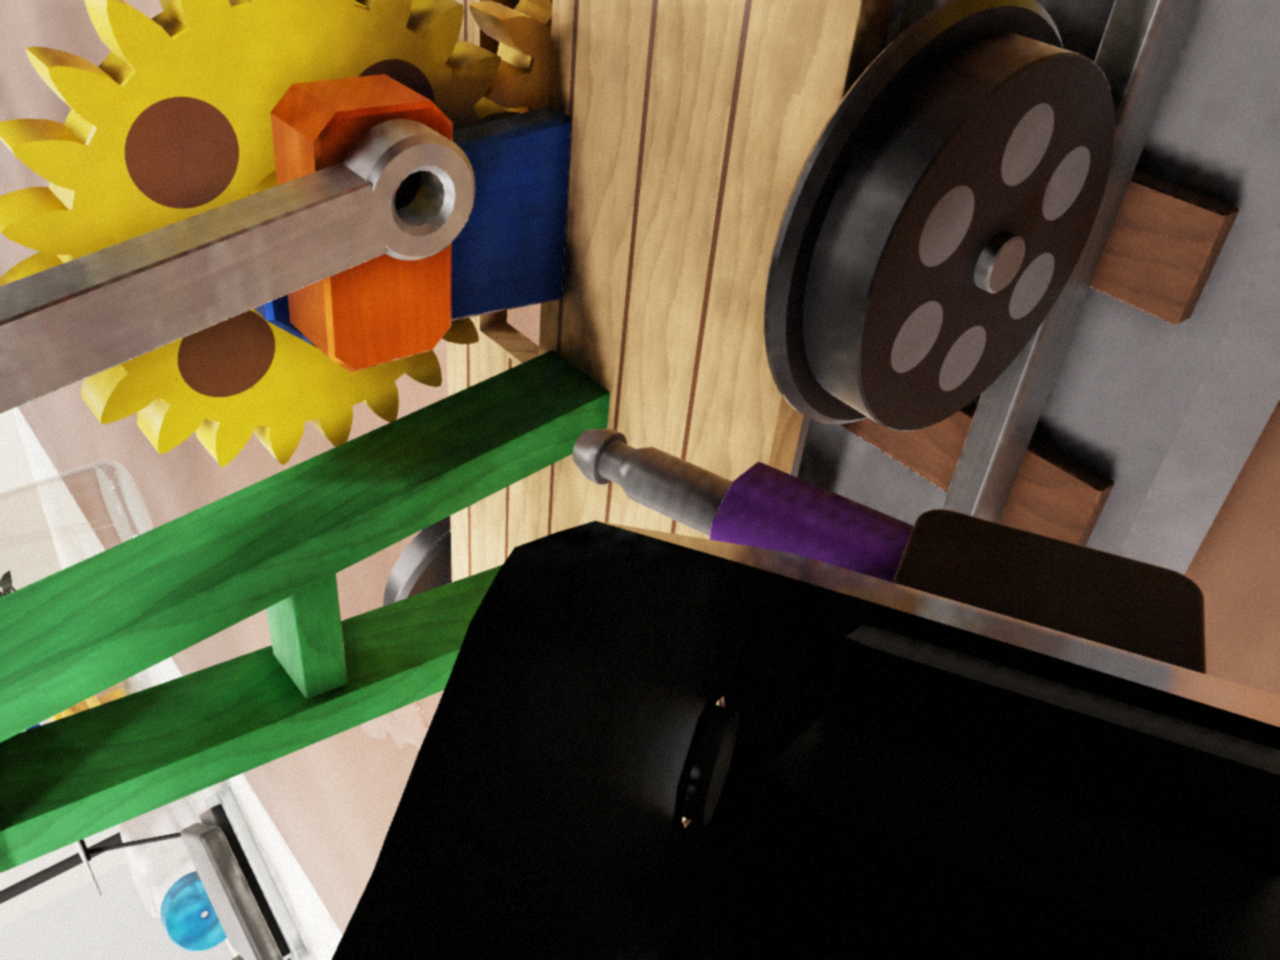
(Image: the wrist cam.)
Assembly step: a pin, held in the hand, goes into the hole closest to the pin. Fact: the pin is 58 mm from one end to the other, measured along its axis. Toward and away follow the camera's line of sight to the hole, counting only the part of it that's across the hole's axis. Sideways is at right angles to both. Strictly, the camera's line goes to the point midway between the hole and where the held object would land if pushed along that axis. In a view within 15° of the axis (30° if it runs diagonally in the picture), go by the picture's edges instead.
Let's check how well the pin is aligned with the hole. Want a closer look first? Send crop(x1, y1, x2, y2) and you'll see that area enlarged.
crop(270, 100, 900, 730)
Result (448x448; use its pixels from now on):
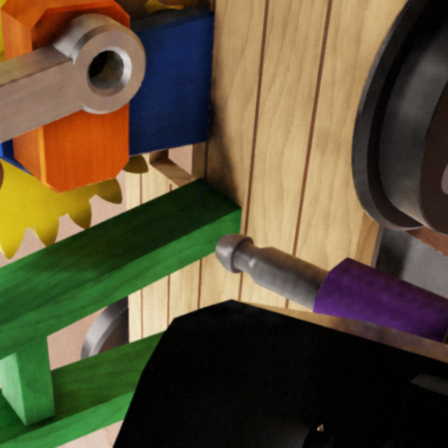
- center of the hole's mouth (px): (109, 72)
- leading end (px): (223, 246)
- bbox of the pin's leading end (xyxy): [212, 230, 233, 262]
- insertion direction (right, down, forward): [-0.65, -0.50, 0.57]
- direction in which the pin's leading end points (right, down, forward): [-0.80, -0.36, 0.47]
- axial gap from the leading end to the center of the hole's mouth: 31 mm
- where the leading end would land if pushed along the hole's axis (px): (114, 162)

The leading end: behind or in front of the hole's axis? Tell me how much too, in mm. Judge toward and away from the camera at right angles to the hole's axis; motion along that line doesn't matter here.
12 mm behind

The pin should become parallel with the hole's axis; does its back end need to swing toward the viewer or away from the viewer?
toward

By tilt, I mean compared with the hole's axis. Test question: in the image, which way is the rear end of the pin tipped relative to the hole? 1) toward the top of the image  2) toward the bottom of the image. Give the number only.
1

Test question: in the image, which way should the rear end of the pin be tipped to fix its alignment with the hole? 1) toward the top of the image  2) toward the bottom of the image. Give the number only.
2
